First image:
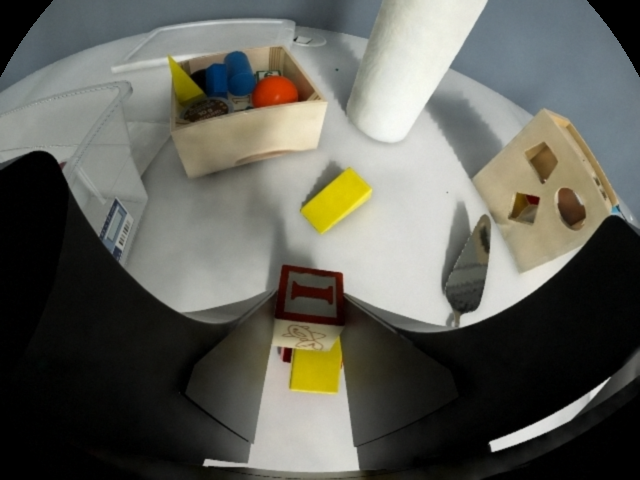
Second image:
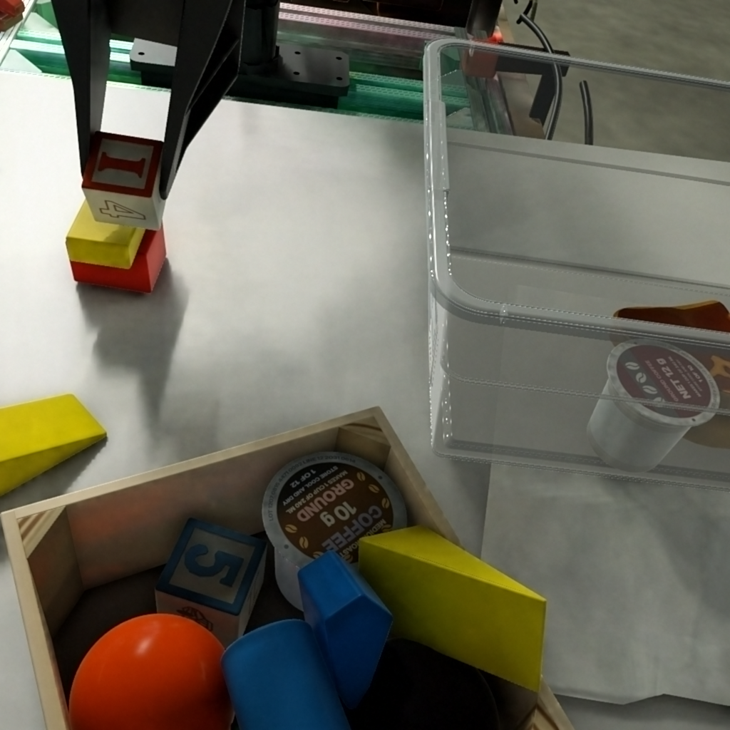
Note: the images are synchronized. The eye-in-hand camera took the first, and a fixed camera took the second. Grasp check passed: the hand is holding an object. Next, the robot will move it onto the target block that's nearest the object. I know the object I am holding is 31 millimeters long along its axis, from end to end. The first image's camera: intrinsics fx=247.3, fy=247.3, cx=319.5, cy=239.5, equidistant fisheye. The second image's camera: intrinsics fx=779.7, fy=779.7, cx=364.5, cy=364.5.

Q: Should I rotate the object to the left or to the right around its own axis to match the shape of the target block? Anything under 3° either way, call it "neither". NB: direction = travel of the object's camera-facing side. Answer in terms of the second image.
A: neither
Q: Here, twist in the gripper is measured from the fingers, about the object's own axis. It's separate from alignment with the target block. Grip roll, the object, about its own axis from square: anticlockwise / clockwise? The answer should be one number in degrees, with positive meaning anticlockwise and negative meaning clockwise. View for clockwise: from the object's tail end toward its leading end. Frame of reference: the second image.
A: -0.9
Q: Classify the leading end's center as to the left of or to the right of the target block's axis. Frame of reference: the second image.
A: right
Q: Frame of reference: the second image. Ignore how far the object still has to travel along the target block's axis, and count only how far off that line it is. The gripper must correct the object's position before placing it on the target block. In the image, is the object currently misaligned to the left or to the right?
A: To the right
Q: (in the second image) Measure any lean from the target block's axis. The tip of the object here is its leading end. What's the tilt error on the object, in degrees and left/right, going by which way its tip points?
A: 6.1° right
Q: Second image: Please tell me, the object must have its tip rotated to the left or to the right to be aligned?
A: To the left.
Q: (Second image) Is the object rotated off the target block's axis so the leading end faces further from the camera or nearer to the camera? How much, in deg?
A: 22.3° further
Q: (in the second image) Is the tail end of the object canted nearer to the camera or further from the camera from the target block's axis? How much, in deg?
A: 22.3° nearer
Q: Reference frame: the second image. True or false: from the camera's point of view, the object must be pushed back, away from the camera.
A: True
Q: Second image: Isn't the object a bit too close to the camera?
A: Yes
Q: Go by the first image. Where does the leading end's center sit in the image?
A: (302, 324)
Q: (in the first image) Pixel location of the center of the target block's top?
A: (319, 343)
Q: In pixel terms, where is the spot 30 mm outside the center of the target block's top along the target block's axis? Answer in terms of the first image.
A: (330, 345)
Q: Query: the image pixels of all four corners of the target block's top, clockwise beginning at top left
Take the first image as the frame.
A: (301, 291), (347, 297), (338, 394), (289, 390)
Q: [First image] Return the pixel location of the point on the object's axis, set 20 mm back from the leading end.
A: (308, 306)
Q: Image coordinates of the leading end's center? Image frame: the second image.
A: (133, 199)
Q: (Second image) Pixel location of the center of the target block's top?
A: (114, 202)
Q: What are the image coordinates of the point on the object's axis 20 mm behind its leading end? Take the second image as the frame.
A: (126, 175)
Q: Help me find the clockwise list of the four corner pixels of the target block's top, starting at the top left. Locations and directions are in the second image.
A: (101, 163), (158, 172), (128, 245), (64, 236)
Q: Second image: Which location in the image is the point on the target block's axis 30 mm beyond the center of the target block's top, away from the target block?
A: (108, 148)
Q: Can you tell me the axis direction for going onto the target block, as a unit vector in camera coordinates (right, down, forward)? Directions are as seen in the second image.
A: [-0.15, 0.67, 0.73]
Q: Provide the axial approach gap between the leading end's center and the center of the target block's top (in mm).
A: 11
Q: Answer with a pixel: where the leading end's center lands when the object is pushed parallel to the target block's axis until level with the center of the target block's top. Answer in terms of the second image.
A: (135, 218)
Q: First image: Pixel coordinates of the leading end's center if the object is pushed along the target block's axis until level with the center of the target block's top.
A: (300, 325)
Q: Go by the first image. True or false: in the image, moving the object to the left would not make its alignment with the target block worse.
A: False
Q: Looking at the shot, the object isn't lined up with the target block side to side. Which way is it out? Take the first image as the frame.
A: Left
